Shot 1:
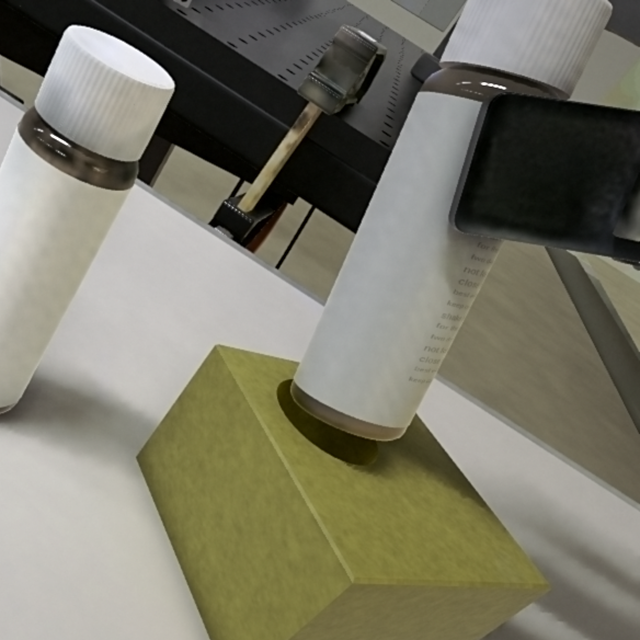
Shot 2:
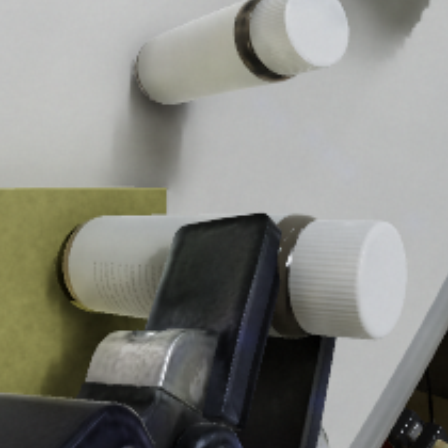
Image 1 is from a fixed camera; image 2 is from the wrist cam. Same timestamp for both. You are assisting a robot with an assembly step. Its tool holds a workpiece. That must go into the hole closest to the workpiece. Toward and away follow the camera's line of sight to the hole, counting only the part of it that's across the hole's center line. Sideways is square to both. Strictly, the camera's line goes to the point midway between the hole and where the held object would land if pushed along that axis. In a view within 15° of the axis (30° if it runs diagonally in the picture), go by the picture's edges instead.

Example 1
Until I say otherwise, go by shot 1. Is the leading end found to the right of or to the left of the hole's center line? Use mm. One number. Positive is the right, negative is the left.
+1.6

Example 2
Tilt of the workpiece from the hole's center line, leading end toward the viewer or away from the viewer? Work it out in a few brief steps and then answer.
If it were straight, the workpiece would be seen about 66° from end-on
It's seen about 74° from end-on
Its rear end leans 74 - 66 = 8° away from the viewer, so its leading end points toward the viewer
Answer: Toward

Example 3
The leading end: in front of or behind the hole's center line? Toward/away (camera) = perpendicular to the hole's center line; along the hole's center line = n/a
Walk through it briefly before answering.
Shot 1: leading end at (343, 415), hole at (327, 420)
Shot 2: leading end at (97, 263), hole at (101, 265)
Let g be the gap along the axis, d the offset away from shot 1's camera, and s the offset to the right in shot 1
s ≈ 1.6 mm
In shot 1 it looks 2.7 mm out along the axis: 0.9 g + 0.43 d = 2.7
In shot 2 it looks -0.2 mm across the axis (down is positive): 0.58 d + 0.82 s = -0.2
Solving: g = 4.2 mm, d = -2.6 mm
Answer: In front

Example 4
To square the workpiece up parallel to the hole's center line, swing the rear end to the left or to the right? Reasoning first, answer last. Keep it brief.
Leading end at (343, 415)
50 mm back along its center line: (461, 166)
If it were straight, that would be at (536, 203)
The difference has a component of 82.6 px to the left
At about 6.06 px/mm, that's 82.6 / 6.06 = 13.6 mm
Its rear end leans asin(13.6 / 50) = 16° that way, so its leading end points to the right
Answer: Right
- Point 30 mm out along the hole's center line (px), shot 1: (427, 308)
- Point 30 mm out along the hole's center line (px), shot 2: (153, 281)
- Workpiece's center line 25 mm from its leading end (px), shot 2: (167, 268)
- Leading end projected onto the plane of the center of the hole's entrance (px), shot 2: (91, 261)
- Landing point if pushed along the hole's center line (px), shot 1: (330, 429)
